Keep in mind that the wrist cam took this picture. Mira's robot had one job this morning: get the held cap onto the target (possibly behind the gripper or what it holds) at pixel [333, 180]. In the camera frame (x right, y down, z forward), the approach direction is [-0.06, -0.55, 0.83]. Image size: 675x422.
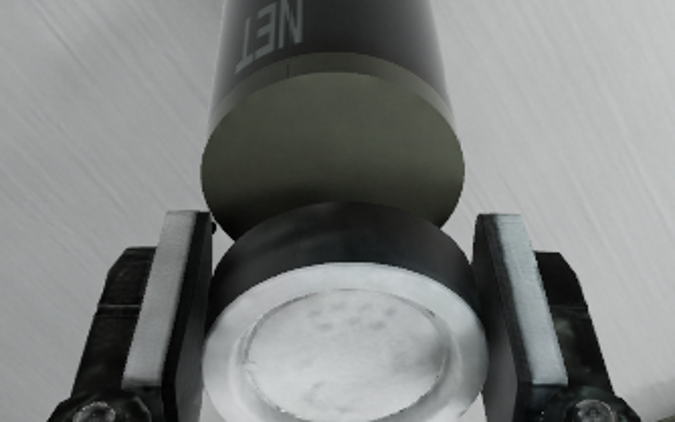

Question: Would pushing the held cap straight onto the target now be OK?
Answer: Not yet. Move the held cap 1 mm left and 14 mm towards the camera. Then push it straight on.
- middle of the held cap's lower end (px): (343, 303)
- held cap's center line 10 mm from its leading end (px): (345, 355)
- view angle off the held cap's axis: 47 degrees
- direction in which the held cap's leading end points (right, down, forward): [-0.06, -0.54, 0.84]
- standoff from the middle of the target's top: 12 mm
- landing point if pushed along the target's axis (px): (342, 245)
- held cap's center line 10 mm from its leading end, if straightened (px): (345, 356)
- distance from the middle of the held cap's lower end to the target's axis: 14 mm
